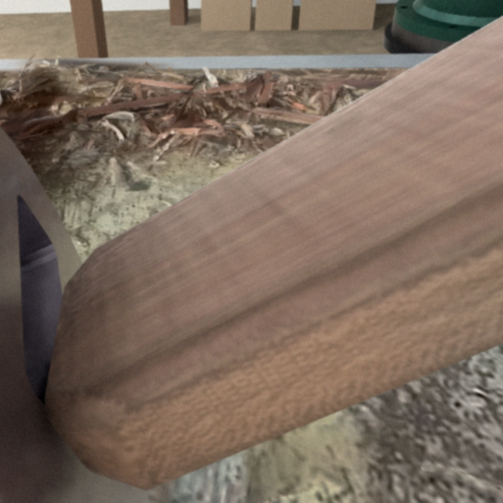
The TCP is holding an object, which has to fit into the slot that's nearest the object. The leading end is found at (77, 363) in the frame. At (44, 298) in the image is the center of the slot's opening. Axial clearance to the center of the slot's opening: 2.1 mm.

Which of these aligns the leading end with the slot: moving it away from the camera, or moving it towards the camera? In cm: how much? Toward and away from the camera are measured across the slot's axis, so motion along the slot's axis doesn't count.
away, 0.2 cm

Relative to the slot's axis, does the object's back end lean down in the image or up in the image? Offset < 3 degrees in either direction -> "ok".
up

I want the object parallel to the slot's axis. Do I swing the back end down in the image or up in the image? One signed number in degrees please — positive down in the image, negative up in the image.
+5

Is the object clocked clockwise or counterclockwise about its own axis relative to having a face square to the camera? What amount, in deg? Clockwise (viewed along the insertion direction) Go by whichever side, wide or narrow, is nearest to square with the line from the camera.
counterclockwise, 32 degrees

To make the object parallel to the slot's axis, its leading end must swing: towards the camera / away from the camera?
towards

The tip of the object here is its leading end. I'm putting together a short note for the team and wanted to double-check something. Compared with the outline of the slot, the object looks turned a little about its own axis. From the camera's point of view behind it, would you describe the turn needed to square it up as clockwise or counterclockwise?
Counterclockwise

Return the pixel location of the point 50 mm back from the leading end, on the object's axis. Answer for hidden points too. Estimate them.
(340, 227)

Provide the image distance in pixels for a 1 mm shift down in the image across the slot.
5.4

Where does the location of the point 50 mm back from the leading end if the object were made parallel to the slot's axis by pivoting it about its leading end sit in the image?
(349, 253)

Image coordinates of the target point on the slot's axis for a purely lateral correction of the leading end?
(54, 294)

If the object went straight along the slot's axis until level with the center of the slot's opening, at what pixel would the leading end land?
(67, 367)
